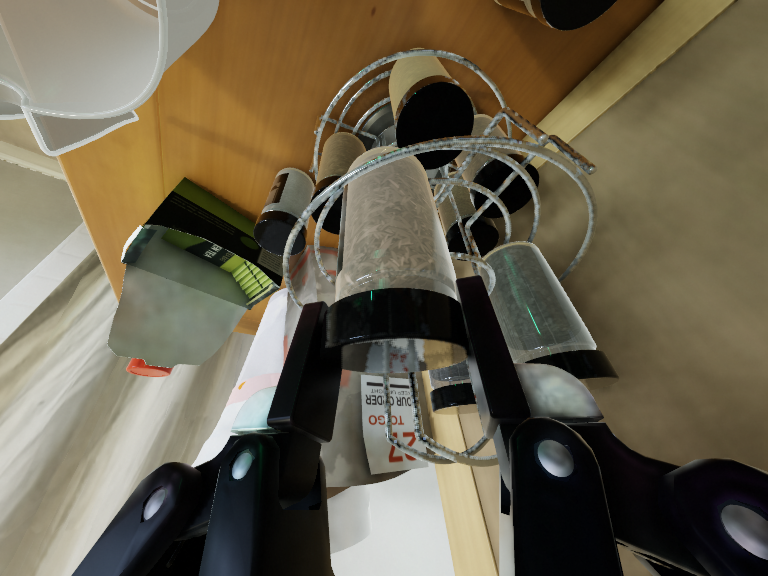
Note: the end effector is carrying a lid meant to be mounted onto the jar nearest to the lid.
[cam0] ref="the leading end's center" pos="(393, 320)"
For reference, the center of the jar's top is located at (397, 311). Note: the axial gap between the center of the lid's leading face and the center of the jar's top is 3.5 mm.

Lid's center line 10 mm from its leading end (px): (395, 351)
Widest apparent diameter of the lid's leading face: 141 px
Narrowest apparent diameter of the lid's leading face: 54 px
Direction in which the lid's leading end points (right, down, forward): [-0.02, -0.87, 0.49]
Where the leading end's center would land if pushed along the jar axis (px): (393, 311)
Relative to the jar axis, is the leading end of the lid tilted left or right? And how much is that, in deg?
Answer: 2.5° right
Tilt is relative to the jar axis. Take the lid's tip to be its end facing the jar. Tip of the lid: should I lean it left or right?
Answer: Left.
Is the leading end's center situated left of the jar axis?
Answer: Yes
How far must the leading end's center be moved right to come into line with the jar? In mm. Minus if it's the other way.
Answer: 1.7
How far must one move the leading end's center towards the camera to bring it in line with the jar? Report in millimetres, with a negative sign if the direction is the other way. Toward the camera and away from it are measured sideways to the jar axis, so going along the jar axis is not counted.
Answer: 0.1
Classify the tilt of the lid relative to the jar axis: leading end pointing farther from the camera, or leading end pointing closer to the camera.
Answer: Closer
